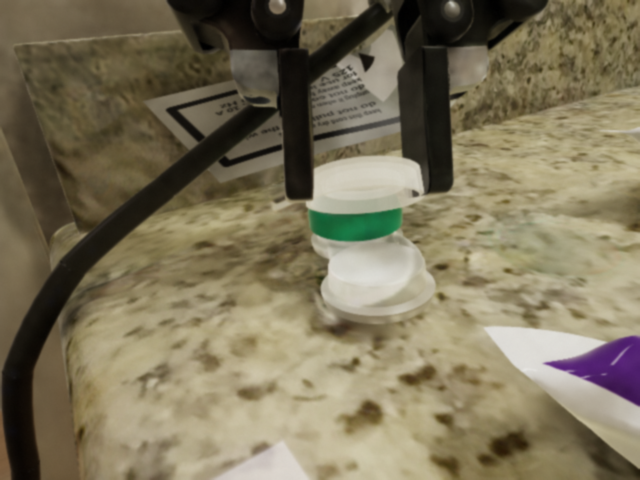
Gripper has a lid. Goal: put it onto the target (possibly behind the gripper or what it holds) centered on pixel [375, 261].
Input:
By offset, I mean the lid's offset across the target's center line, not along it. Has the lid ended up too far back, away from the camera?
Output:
Yes

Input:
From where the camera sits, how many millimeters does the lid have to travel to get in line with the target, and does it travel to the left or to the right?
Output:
2.3 mm, to the right

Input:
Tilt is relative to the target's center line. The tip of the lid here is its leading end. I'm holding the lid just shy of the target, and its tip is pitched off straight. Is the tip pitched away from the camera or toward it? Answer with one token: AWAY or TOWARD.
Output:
TOWARD

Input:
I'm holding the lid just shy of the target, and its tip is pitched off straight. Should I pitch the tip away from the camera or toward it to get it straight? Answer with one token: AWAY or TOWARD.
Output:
AWAY

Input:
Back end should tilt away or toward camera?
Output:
toward

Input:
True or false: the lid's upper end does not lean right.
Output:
true

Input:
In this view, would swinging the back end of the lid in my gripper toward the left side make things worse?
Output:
Yes
